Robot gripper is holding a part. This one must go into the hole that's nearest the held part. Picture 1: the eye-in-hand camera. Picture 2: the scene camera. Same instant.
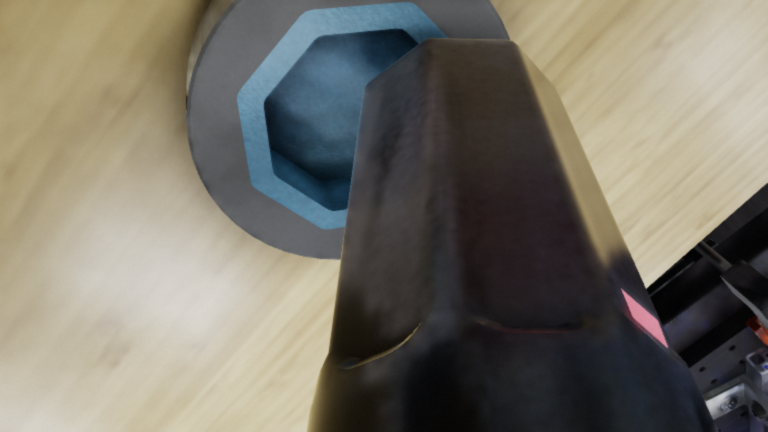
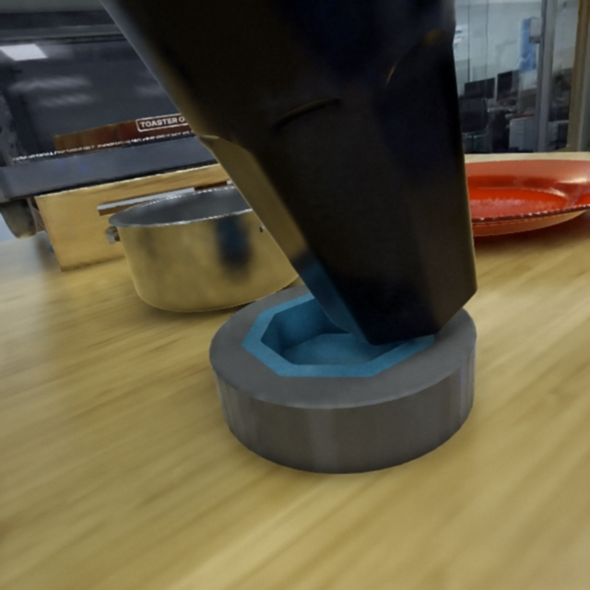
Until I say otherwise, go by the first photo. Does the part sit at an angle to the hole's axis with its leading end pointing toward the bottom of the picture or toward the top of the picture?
Up

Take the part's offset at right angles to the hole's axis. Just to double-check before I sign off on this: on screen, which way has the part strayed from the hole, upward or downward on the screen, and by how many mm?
Upward, 6 mm

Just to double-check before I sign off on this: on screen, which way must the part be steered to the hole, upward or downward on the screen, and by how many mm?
Downward, 6 mm

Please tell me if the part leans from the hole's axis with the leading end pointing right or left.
Right

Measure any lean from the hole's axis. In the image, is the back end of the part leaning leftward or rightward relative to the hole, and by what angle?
Leftward, 14°

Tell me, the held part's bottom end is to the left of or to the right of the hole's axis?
Right

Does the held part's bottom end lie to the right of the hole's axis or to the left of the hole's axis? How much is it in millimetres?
23 mm right

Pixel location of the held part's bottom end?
(455, 114)

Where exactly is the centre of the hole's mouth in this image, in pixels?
(363, 127)

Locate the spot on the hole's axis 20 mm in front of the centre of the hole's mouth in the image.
(382, 160)

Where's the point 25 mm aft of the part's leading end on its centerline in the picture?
(465, 185)

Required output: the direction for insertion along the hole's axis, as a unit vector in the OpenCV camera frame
[-0.27, -0.55, 0.79]

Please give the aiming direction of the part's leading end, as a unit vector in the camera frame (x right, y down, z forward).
[-0.02, -0.80, 0.60]

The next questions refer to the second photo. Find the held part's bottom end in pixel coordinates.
(399, 290)

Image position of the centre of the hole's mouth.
(336, 324)

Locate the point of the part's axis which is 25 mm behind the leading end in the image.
(378, 235)

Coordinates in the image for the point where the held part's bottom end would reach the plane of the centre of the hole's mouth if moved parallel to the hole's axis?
(400, 316)

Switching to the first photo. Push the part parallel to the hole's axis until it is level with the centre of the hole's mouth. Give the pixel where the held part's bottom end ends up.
(441, 99)

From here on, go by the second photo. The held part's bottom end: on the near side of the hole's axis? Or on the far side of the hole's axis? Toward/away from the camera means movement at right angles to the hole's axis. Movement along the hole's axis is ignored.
Far side

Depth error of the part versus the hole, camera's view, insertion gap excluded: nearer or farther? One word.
farther

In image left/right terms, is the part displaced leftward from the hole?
No
